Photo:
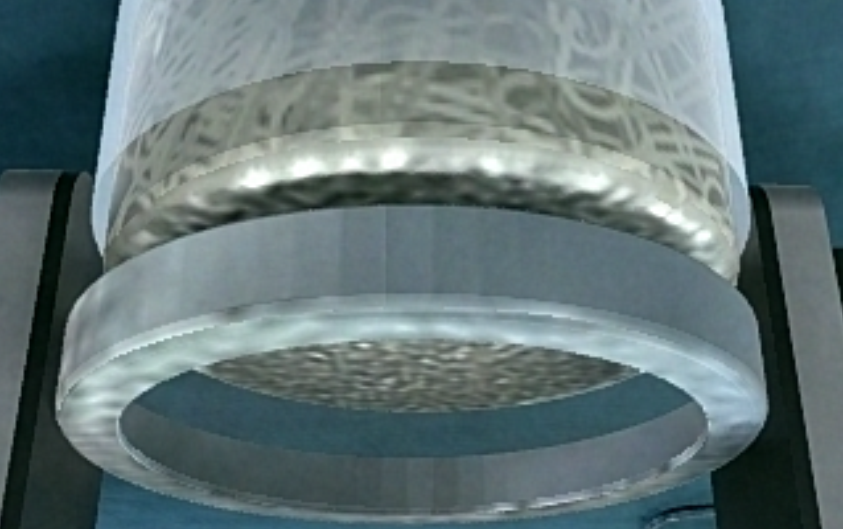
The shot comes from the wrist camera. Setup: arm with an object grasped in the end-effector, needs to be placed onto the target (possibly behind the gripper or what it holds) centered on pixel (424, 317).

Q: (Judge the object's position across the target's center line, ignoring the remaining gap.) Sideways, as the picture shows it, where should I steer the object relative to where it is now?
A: Further right
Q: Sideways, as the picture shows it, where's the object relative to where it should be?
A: Too far left
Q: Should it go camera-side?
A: Yes.
